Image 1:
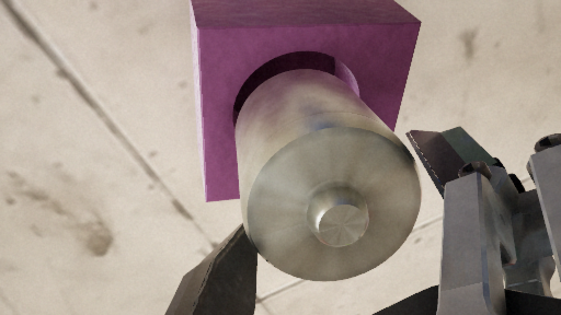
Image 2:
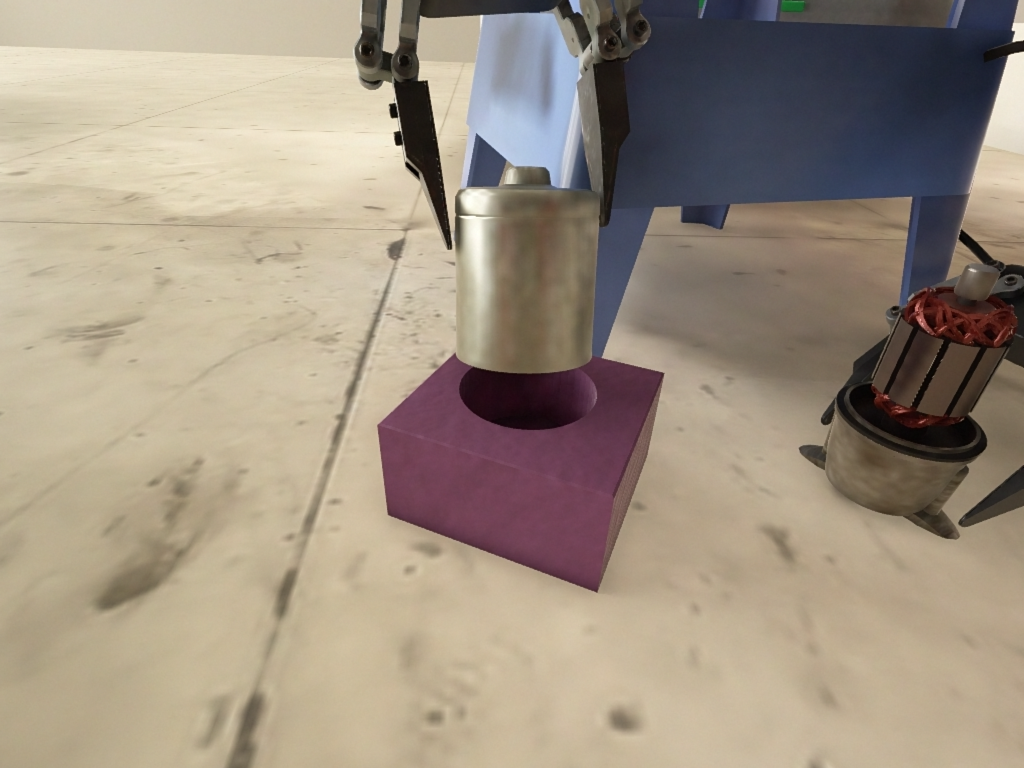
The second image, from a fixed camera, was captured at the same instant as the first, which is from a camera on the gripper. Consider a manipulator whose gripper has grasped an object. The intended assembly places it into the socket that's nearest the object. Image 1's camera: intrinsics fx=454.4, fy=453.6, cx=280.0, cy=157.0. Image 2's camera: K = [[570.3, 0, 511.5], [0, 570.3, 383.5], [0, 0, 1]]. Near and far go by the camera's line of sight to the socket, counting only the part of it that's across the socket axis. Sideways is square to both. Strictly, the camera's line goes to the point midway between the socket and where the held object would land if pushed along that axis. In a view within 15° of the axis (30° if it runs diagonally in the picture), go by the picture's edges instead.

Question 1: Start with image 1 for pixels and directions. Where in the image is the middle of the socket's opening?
(297, 112)
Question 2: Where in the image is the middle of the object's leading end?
(301, 134)
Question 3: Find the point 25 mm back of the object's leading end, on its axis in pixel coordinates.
(311, 156)
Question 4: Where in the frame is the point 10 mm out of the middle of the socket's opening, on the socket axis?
(303, 123)
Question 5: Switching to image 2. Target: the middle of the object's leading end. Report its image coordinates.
(523, 354)
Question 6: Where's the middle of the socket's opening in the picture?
(528, 388)
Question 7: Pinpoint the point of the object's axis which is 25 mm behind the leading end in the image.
(525, 296)
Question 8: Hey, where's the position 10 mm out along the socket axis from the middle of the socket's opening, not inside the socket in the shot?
(529, 369)
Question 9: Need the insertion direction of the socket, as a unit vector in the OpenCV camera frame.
[-0.03, 0.84, 0.54]
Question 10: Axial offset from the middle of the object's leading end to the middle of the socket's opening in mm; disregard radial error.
17.5 mm
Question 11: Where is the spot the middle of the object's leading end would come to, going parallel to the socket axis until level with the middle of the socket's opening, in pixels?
(521, 387)
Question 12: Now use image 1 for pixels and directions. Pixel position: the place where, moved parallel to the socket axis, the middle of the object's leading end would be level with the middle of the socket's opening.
(292, 114)
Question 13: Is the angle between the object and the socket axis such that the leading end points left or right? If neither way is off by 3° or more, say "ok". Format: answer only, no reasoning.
ok
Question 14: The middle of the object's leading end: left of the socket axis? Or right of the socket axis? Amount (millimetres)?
2.7 mm left
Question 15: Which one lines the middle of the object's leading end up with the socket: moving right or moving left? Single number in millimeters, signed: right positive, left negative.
2.7
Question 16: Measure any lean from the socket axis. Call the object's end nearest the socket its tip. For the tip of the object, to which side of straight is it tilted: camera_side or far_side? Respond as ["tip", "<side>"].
["tip", "far_side"]
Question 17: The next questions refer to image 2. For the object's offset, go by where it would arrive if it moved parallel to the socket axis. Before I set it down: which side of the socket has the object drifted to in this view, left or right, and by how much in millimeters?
Left, 2.8 millimeters
